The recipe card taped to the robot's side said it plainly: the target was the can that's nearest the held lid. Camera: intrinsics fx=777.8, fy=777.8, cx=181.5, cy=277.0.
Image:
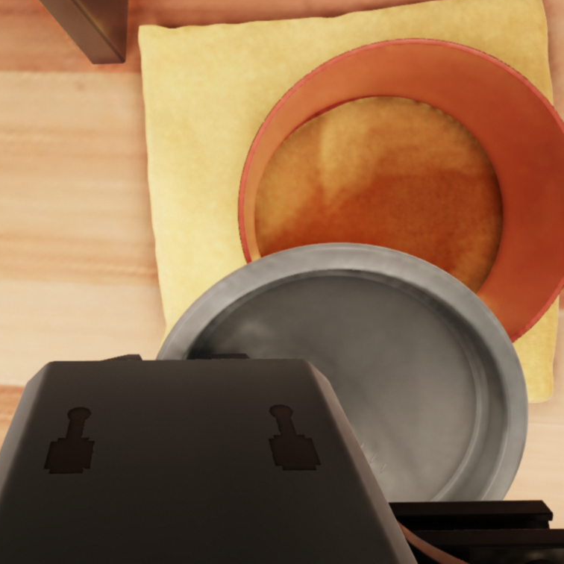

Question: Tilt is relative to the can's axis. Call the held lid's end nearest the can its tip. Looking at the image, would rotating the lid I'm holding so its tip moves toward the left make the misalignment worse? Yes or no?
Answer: Yes
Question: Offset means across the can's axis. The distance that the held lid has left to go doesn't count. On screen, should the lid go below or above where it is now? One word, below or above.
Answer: above
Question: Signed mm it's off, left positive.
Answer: 14.6 mm
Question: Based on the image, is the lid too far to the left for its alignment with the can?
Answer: Yes
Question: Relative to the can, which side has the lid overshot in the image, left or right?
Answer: Left
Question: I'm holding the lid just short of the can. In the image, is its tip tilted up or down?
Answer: Up
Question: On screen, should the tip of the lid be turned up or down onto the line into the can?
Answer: down
